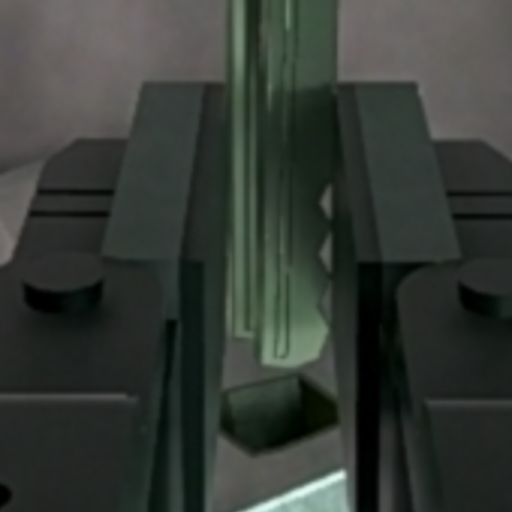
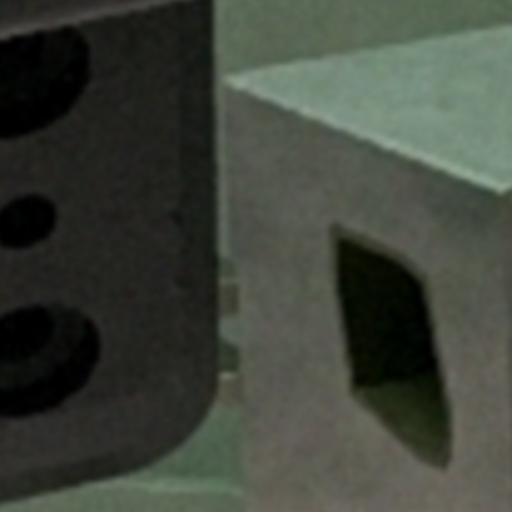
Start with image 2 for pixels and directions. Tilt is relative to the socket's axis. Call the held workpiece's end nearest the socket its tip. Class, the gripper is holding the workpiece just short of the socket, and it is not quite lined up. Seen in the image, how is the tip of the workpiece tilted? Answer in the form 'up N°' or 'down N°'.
down 6.2°
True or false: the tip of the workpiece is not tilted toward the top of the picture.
True
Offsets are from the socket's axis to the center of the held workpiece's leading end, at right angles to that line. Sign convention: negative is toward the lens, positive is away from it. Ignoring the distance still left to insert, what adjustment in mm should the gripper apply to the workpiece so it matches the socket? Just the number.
0.7
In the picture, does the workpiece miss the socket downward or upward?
It misses upward in the picture.
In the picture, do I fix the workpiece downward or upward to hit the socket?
Fix it downward in the picture.
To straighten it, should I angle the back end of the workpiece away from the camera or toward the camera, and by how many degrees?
Toward the camera, 6.0 degrees
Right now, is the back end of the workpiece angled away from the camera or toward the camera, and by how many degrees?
Away from the camera, 6.0 degrees
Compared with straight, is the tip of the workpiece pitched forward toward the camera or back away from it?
The tip is pitched forward toward the camera.
